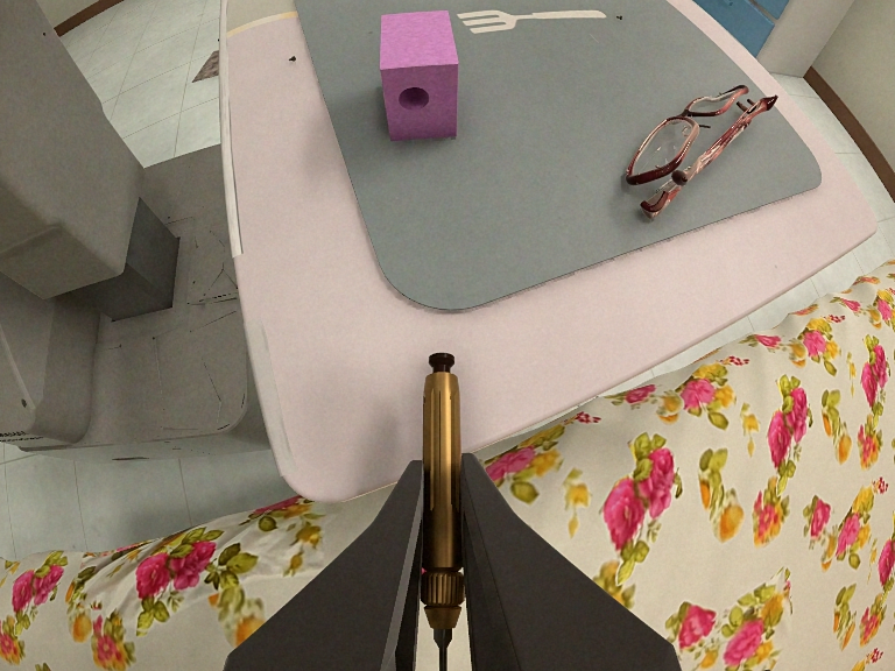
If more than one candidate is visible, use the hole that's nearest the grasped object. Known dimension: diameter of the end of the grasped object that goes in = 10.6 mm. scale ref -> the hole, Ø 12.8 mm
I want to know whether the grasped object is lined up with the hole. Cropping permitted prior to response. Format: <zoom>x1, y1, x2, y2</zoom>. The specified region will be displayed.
<zoom>200, 0, 740, 540</zoom>
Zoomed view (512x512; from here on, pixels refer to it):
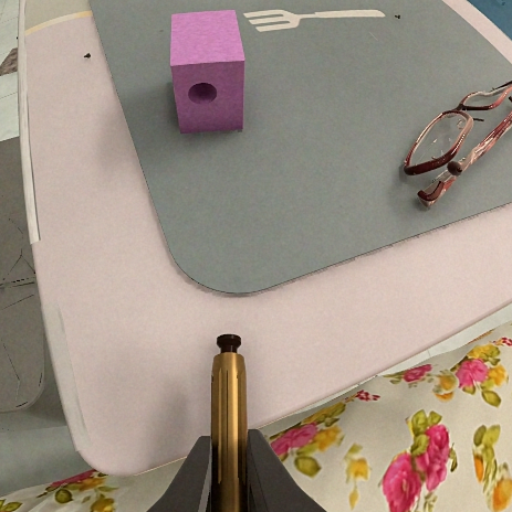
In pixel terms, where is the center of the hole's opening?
[202, 93]
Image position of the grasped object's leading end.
[228, 338]
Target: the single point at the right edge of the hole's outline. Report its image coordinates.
[217, 92]
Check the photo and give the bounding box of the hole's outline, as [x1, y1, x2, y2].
[187, 82, 217, 104]
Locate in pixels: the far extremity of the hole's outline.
[203, 104]
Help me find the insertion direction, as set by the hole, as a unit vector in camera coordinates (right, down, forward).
[-0.09, -0.94, 0.33]
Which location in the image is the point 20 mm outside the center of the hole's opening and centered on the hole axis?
[204, 123]
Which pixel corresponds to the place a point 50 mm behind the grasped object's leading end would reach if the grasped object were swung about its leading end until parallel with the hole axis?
[243, 498]
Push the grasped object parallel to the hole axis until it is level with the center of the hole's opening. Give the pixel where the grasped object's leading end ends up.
[208, 102]
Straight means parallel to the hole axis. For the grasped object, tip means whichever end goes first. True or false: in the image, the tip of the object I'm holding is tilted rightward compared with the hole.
True
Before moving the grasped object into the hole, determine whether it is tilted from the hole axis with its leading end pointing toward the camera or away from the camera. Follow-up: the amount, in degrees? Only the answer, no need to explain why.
Away, 10.3°
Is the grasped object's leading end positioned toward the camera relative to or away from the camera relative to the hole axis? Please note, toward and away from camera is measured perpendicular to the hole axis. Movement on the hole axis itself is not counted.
Away
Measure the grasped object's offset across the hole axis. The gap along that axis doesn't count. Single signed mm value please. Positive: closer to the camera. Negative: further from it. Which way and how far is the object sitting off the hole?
-5.4
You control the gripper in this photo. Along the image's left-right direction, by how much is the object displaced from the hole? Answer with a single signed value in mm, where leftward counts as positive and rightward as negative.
-2.5 mm
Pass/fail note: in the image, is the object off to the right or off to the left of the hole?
Off to the right
